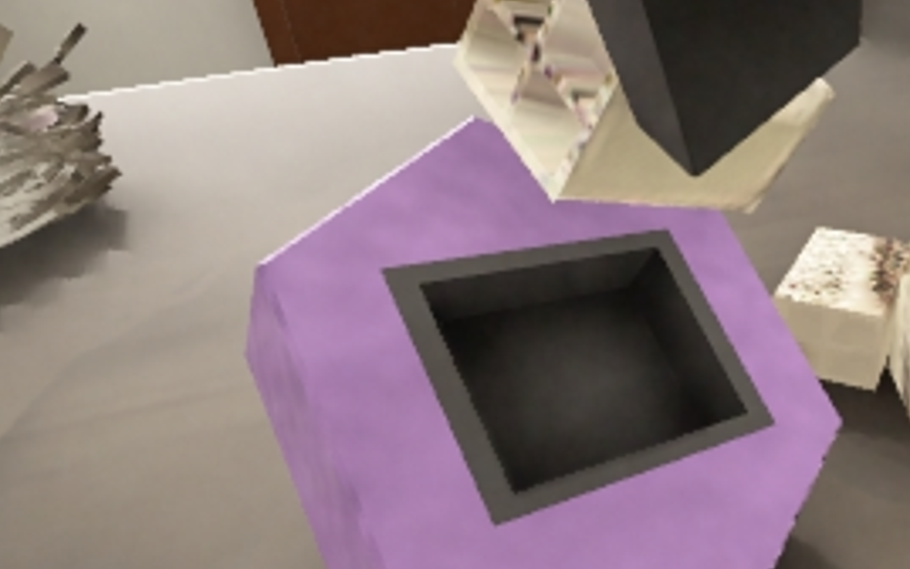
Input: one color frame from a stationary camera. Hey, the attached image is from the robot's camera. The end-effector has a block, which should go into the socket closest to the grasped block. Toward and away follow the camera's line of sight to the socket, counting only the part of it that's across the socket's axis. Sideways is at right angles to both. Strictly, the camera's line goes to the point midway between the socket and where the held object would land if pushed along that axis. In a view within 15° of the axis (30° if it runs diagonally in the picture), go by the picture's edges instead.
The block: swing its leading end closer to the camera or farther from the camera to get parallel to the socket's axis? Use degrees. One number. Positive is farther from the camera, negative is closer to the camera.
15
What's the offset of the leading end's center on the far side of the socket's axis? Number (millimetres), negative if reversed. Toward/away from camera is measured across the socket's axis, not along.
7.5
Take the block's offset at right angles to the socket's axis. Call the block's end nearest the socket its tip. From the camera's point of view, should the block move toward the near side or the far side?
Toward the near side.
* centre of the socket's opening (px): [595, 353]
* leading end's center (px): [612, 144]
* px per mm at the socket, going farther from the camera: 7.7
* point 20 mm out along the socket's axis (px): [687, 232]
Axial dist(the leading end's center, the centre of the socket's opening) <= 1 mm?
no
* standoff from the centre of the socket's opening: 16.8 mm
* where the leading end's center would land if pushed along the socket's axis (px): [548, 255]
